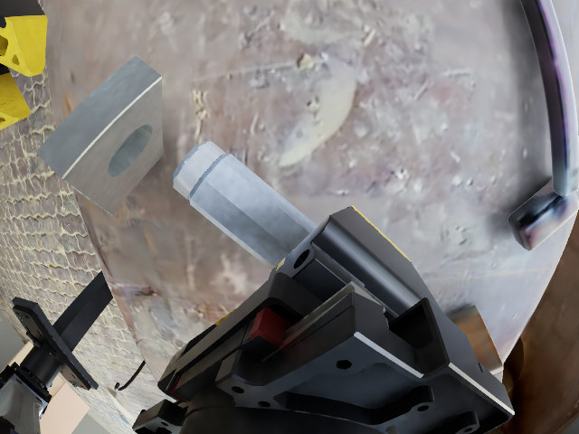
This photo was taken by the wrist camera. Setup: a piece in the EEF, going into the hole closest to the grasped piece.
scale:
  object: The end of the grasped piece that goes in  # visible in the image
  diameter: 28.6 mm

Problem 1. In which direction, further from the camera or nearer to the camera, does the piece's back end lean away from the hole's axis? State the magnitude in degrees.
nearer, 4°

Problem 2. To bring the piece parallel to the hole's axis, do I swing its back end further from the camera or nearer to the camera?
further

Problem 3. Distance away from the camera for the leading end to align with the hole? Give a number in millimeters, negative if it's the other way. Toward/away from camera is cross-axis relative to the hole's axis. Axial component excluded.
1.2
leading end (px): [188, 161]
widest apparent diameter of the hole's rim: 66 px
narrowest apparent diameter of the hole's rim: 21 px
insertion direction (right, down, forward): [-0.75, -0.62, -0.23]
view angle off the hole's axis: 71°
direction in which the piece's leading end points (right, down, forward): [-0.76, -0.63, -0.17]
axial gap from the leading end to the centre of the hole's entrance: 27.0 mm
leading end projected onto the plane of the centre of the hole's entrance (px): [148, 127]
